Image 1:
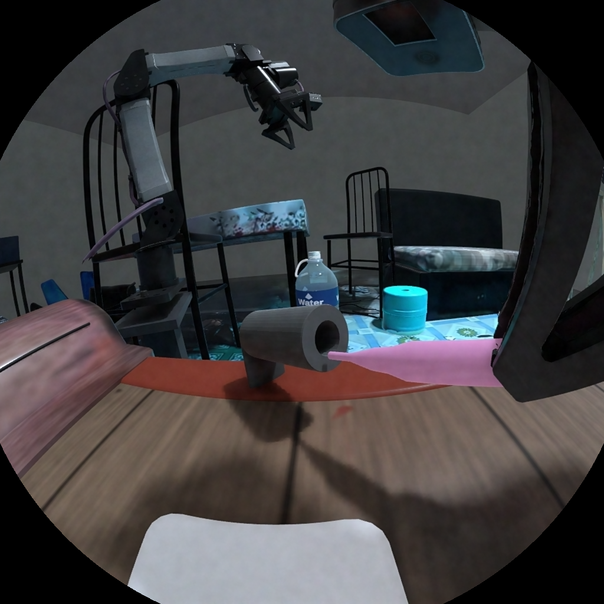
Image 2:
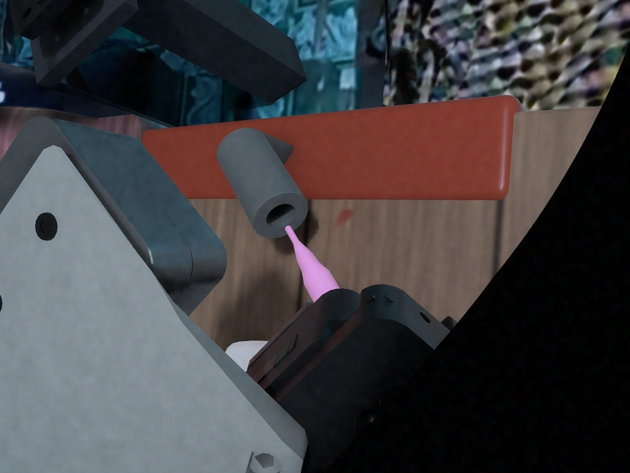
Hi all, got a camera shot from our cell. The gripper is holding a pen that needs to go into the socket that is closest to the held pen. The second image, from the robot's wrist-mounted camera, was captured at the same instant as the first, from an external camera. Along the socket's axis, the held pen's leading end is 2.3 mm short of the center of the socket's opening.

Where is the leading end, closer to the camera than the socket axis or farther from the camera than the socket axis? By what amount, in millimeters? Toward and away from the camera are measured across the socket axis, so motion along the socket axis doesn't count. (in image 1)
closer, 0.4 mm
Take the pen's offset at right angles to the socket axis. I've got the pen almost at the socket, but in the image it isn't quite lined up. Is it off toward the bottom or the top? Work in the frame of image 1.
bottom
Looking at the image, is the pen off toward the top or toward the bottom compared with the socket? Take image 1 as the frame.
It's off toward the bottom of the image.
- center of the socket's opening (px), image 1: [327, 338]
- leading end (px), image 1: [330, 355]
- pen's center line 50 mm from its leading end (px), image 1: [482, 362]
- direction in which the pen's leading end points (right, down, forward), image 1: [-0.64, 0.09, 0.76]
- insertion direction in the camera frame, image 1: [-0.65, 0.08, 0.76]
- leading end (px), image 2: [287, 228]
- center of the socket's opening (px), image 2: [281, 216]
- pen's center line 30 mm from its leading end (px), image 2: [317, 278]
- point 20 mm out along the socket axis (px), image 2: [300, 249]
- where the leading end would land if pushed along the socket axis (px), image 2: [285, 224]
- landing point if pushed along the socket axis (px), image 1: [325, 354]
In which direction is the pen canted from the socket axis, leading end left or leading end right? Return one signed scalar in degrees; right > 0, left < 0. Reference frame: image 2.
+0.4
